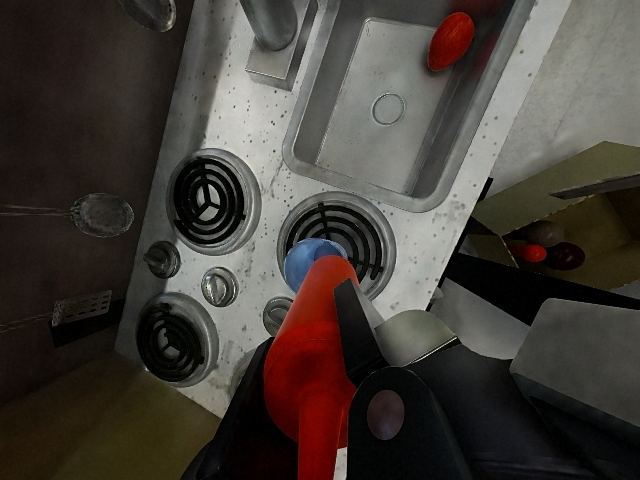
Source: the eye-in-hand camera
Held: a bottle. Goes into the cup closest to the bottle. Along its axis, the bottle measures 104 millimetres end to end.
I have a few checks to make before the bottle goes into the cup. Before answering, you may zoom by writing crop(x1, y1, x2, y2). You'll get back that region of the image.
crop(140, 180, 440, 480)
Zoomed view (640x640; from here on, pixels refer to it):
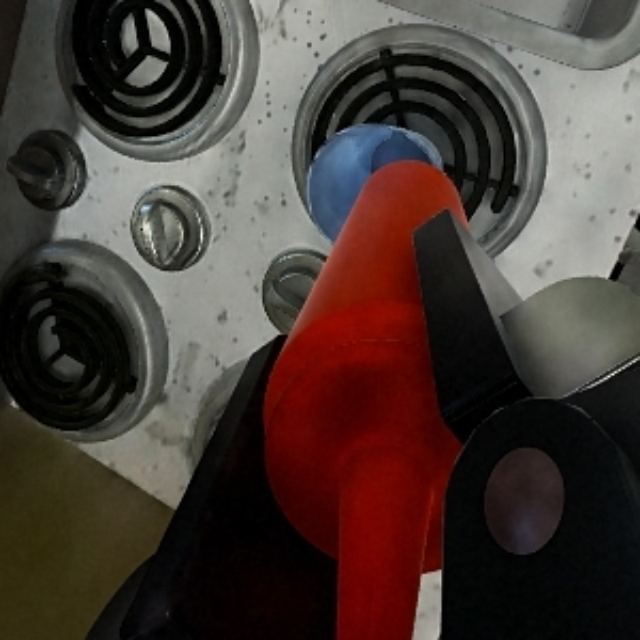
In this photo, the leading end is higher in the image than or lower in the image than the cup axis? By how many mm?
3.4 mm lower
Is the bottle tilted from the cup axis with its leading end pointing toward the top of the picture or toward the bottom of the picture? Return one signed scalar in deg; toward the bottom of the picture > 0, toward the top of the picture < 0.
-5
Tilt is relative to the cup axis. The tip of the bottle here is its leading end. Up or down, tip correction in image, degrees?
Down 5°
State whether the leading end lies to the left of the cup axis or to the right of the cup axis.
right
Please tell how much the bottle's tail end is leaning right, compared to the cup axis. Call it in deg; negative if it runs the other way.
7
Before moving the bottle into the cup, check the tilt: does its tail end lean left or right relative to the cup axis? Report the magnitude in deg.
7° right
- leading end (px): (409, 209)
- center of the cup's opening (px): (372, 193)
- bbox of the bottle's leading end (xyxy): [358, 159, 461, 257]
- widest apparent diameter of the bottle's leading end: 103 px
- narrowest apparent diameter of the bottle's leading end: 98 px
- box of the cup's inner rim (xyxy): [309, 126, 439, 259]
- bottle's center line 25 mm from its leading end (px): (406, 241)
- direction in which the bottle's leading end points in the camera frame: [0.09, -0.15, 0.98]
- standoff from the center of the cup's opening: 5.5 mm
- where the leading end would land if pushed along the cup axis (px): (411, 205)
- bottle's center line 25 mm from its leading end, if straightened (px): (394, 233)
